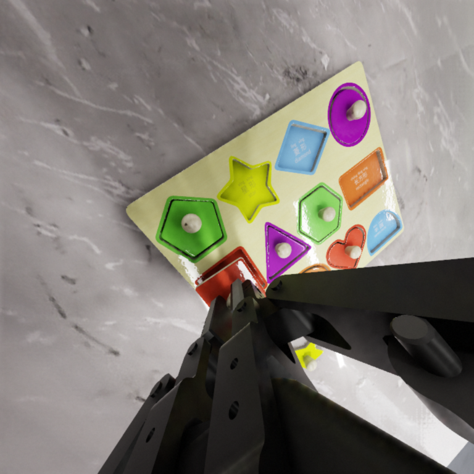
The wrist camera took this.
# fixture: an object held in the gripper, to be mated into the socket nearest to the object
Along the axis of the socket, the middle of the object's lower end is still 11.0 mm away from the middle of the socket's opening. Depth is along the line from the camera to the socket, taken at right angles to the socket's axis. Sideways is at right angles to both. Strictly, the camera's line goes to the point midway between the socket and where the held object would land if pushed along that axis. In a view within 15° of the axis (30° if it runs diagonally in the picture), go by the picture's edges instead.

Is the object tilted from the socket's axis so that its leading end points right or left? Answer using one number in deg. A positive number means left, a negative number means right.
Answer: -10

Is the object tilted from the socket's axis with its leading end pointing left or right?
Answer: Right

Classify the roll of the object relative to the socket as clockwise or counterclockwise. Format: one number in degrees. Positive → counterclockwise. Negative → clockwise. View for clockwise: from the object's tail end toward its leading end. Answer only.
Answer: 0

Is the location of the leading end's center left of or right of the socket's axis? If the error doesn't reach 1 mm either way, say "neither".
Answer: Left

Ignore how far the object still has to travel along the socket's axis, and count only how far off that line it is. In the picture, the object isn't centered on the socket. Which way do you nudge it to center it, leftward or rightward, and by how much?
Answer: Rightward, 3 mm

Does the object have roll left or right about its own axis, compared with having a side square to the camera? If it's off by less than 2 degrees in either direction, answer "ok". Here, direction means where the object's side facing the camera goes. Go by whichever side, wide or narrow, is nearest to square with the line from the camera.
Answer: Left

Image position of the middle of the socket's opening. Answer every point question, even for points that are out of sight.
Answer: [233, 283]

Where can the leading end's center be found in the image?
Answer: [233, 291]

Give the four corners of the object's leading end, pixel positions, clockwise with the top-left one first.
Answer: [194, 286], [241, 255], [269, 296], [226, 324]

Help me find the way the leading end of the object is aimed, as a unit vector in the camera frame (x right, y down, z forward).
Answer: [-0.11, -0.19, 0.98]

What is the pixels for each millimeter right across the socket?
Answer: 1.2

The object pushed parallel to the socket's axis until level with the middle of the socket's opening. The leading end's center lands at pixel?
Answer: [229, 285]

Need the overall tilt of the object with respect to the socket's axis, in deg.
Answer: 10 degrees
